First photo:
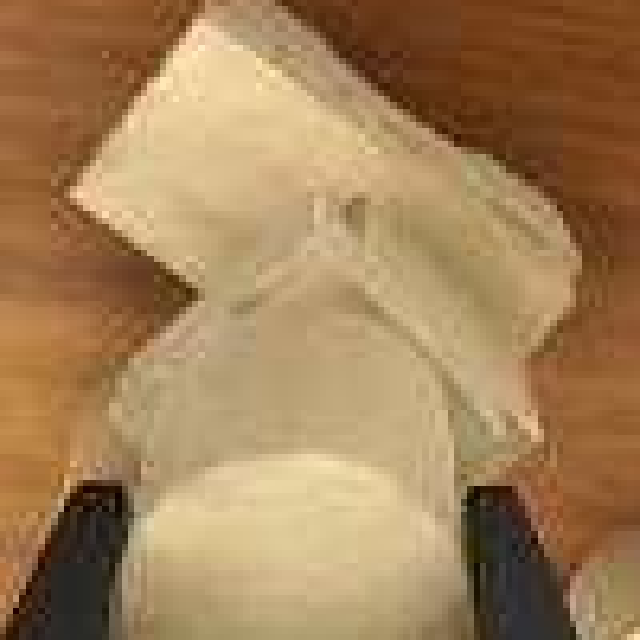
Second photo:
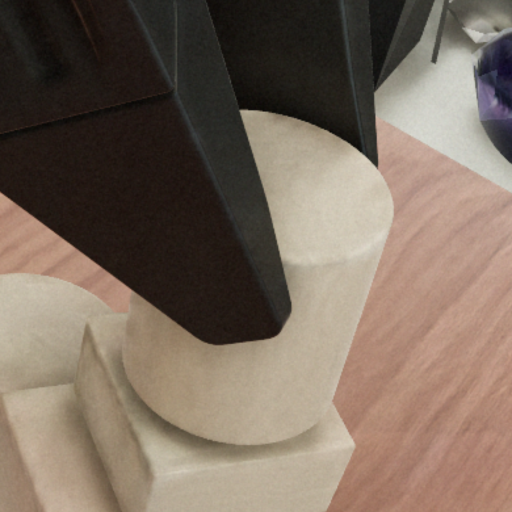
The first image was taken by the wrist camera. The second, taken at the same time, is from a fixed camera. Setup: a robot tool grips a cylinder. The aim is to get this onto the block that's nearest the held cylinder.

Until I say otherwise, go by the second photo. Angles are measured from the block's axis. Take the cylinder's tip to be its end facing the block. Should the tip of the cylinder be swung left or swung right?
It should be swung left.
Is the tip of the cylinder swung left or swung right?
It's swung right.
